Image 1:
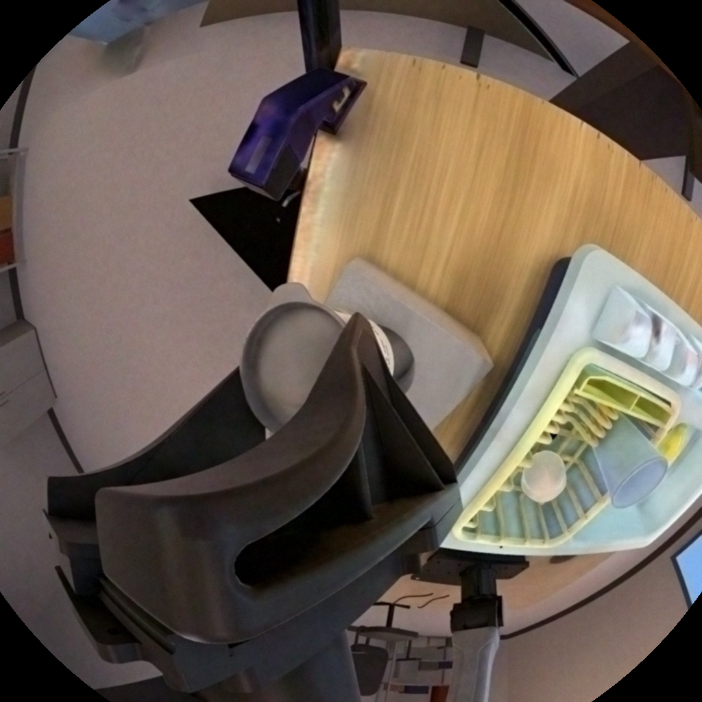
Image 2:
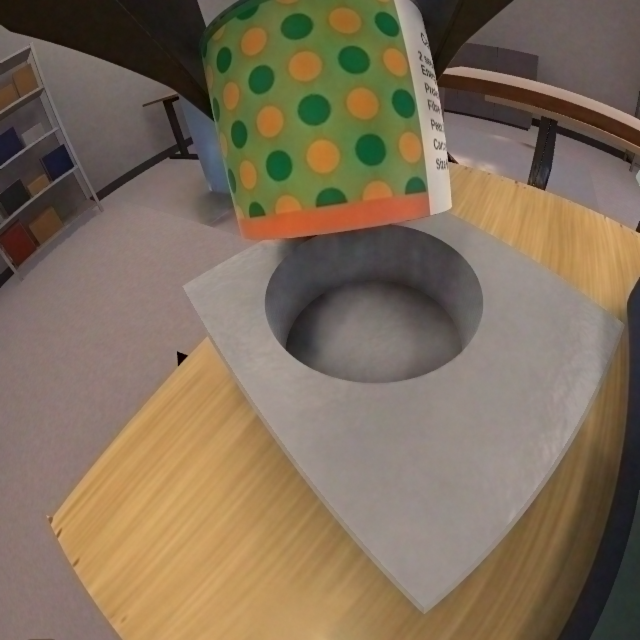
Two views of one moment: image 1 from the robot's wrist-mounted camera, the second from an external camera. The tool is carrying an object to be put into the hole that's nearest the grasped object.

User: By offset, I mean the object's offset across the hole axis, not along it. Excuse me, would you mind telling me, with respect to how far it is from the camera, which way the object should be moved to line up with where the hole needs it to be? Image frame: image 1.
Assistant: Farther from the camera

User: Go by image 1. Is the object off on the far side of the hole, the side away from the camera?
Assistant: No

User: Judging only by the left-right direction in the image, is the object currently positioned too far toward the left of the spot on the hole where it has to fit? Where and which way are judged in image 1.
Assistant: Yes

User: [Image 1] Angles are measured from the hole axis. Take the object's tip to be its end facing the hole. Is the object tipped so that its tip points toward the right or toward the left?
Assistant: Its tip points toward the right.

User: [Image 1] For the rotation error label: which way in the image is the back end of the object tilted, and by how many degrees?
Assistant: Left, 18°

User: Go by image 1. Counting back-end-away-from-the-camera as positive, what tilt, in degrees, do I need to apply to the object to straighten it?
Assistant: 17 degrees

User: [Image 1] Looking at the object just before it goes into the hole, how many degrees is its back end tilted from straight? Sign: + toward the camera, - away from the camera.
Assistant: +17°
